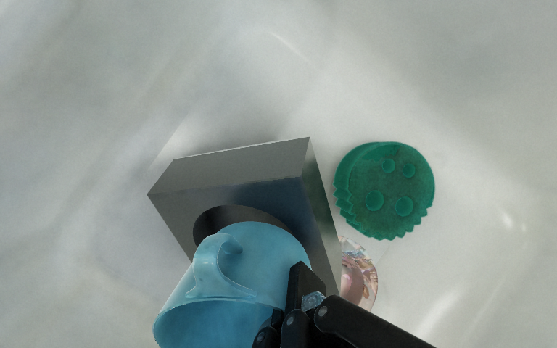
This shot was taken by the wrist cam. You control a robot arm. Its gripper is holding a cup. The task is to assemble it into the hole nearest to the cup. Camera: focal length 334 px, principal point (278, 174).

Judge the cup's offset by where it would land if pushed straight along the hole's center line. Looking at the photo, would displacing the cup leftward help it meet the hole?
Yes
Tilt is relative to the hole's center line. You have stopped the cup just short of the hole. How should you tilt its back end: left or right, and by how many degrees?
Left, 5°
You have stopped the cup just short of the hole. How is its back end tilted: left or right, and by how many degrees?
Right, 5°
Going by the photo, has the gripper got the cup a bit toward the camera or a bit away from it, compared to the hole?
A bit toward the camera, 11 mm.
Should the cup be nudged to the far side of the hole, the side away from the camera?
Yes
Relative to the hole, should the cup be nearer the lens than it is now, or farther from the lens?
Farther
